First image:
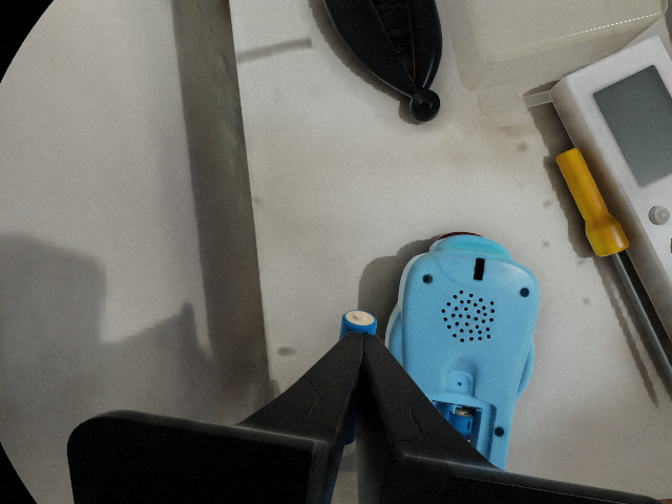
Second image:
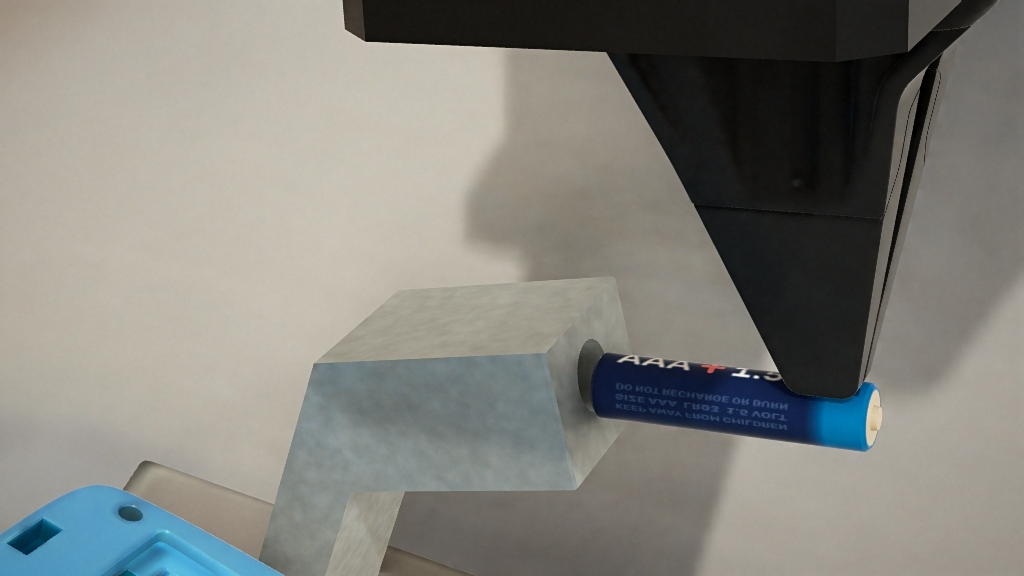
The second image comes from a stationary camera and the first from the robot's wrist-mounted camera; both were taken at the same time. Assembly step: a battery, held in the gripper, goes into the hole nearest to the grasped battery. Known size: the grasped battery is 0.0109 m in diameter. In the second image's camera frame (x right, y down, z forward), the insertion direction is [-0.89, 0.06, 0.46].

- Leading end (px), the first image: (340, 434)
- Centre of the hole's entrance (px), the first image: (338, 440)
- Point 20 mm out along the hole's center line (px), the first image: (346, 400)
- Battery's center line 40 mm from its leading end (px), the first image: (357, 333)
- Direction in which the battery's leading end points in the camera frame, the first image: [-0.12, 0.93, 0.33]
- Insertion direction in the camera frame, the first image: [-0.12, 0.87, 0.48]
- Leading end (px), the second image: (601, 384)
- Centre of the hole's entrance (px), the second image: (593, 375)
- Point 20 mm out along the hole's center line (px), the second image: (705, 370)
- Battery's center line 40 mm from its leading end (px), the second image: (837, 413)
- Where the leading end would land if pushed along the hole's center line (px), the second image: (593, 384)
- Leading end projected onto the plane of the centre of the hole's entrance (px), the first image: (340, 436)

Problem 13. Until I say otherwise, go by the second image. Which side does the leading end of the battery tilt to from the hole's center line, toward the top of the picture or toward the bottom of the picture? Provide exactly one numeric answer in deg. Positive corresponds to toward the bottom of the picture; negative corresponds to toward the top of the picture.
-8

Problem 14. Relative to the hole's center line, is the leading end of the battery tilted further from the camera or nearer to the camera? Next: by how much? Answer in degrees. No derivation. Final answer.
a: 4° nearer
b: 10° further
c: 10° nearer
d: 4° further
a

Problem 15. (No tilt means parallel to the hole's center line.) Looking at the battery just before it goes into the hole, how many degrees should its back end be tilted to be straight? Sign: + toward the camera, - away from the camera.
+4°

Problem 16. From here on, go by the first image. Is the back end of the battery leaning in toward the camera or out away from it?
away

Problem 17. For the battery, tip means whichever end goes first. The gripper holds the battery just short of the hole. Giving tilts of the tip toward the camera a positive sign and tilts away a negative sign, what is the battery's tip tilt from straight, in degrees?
+9°
